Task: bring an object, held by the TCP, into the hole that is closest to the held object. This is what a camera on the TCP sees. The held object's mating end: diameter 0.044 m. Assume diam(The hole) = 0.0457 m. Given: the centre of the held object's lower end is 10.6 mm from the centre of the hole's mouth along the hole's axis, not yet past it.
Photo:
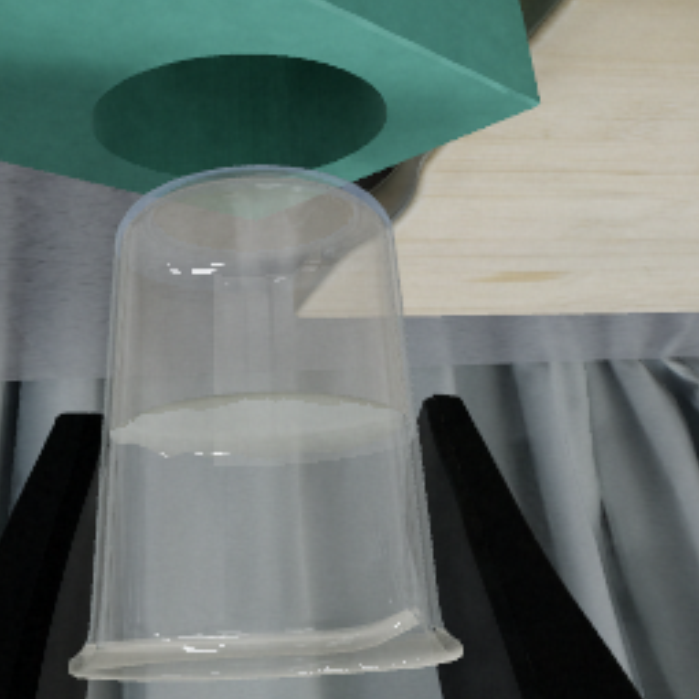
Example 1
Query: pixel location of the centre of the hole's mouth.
(240, 126)
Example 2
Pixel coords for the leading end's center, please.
(254, 214)
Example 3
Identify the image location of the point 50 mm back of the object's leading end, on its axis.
(264, 567)
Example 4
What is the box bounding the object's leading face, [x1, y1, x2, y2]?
[129, 157, 378, 258]
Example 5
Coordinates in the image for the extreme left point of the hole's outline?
(92, 132)
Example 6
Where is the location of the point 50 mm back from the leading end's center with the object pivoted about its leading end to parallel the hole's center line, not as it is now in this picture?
(268, 567)
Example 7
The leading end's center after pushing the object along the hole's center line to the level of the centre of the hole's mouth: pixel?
(251, 153)
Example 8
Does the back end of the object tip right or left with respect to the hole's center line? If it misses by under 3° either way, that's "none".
none
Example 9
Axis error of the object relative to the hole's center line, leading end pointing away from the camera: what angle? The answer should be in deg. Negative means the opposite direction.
5
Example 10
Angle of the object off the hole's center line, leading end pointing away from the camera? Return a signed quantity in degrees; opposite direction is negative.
5
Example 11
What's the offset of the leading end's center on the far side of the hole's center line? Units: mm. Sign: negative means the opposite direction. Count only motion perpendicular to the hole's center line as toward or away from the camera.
11
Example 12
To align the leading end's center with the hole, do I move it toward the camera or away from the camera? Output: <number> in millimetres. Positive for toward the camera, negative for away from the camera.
11
